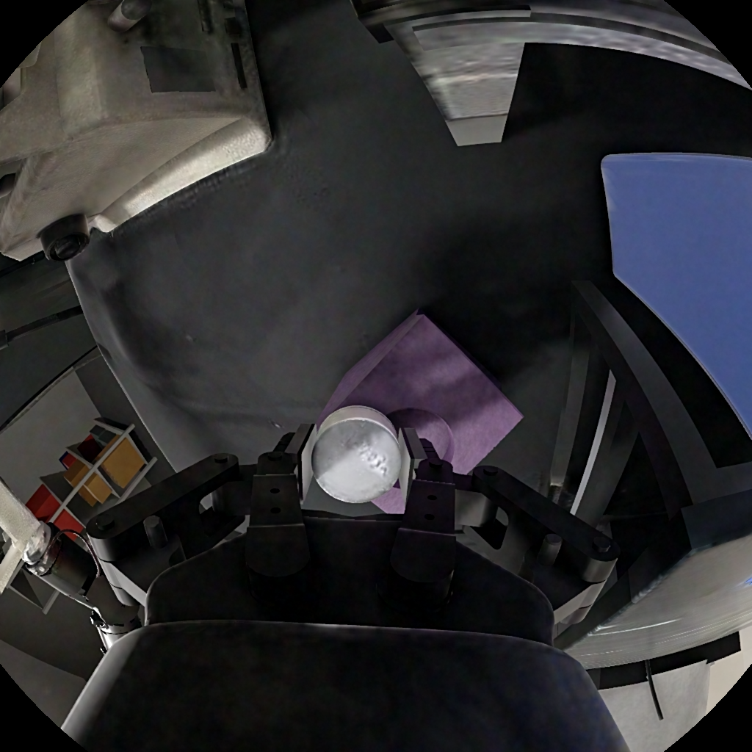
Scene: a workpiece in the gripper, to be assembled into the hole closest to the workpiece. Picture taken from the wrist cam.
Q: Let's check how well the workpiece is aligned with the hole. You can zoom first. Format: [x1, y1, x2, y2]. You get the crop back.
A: [220, 340, 510, 630]
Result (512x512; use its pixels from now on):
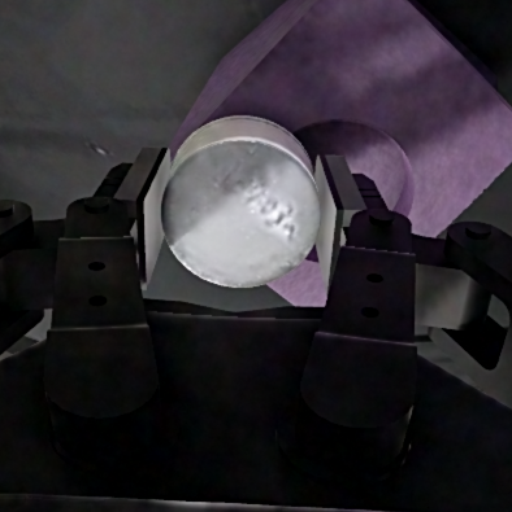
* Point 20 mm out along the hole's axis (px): [343, 225]
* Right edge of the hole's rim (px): [414, 190]
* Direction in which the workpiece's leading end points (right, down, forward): [-0.05, -0.11, 0.99]
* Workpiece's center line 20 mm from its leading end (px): [241, 212]
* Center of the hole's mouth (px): [336, 195]
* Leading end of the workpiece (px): [241, 187]
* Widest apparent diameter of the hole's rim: 158 px
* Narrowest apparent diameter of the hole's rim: 143 px
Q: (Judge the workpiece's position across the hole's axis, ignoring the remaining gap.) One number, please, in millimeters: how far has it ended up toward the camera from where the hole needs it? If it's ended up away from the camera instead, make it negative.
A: +4.9 mm
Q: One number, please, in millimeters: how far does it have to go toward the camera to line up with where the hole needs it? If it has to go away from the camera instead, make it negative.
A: -4.9 mm
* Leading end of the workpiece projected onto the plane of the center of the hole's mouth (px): [242, 182]
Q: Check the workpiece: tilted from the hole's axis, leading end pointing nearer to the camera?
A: No
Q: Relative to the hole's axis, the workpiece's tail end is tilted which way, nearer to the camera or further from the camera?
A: Nearer
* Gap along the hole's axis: 3.6 mm
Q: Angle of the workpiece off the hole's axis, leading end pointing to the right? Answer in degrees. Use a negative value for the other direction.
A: -4
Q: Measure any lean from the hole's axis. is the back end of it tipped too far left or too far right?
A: right
